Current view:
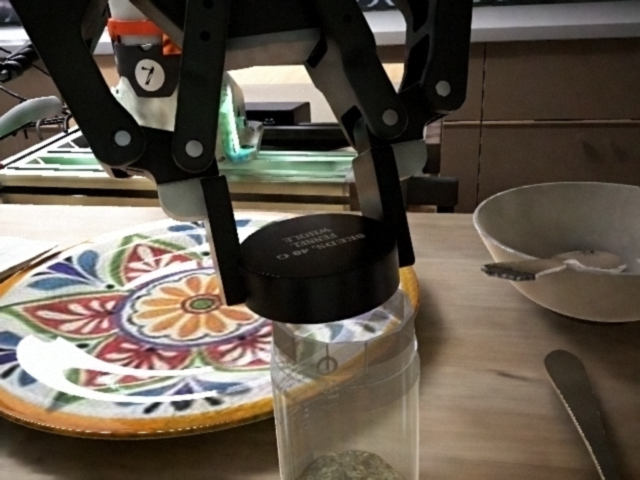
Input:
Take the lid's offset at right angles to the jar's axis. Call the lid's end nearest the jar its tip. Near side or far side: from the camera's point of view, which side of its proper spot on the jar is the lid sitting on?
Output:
Far side
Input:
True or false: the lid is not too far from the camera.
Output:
False
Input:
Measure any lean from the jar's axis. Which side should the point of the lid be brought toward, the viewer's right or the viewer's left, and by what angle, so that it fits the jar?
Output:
The viewer's left, 3°
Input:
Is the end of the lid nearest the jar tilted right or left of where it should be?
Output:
right
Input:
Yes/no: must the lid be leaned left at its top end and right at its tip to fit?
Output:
no
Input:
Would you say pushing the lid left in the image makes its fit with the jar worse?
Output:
Yes
